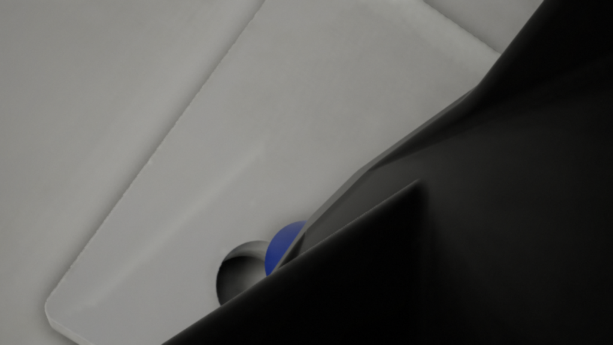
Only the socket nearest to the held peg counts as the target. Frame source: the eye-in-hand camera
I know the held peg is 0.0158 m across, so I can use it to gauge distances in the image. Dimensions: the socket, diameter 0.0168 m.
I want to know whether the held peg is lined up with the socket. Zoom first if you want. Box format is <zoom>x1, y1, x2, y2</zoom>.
<zoom>180, 75, 450, 345</zoom>
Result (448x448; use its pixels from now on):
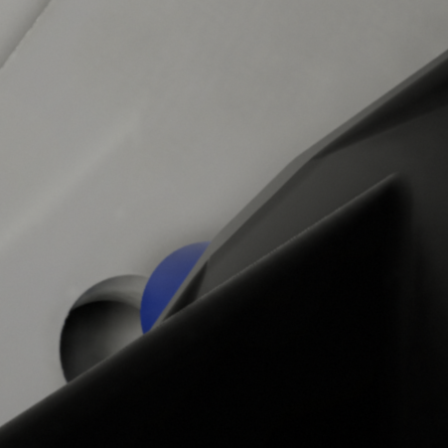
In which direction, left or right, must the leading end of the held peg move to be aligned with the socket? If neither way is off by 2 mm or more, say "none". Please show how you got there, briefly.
Leading end at [208, 312], socket at [135, 349]
Gap along the axis ≈ 4.8 mm
Pushed straight in, it lands at [195, 320]
Its miss has a component of 59.3 px right
Scale that way ≈ 8.44 px/mm
Offset = 59.3 / 8.44 = 7.0 mm
=> left
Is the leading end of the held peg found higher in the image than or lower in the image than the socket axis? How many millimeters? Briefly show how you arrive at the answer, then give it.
Leading end at [208, 312], socket at [135, 349]
Gap along the axis ≈ 4.8 mm
Pushed straight in, it lands at [195, 320]
Its miss has a component of 32.0 px up in the image
Scale that way ≈ 8.69 px/mm
Offset = 32.0 / 8.69 = 3.7 mm
=> higher, 3.7 mm
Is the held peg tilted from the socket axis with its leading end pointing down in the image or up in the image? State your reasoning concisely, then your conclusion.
Leading end at [208, 312]
10 mm back along its center line: [236, 315]
If it were straight, that would be at [237, 292]
The difference has a component of 22.9 px down in the image
At about 9.53 px/mm, that's 22.9 / 9.53 = 2.4 mm
Its rear end leans asin(2.4 / 10) = 14° that way, so its leading end points up in the image
=> up
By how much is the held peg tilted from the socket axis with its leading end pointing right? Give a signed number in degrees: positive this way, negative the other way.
0
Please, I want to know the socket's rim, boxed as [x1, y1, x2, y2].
[60, 275, 207, 426]
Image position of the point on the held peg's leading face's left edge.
[139, 307]
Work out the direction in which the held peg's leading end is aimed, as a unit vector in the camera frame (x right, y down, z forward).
[-0.29, 0.10, 0.95]
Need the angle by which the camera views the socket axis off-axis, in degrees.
17°
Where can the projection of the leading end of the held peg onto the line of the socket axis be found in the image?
[146, 341]
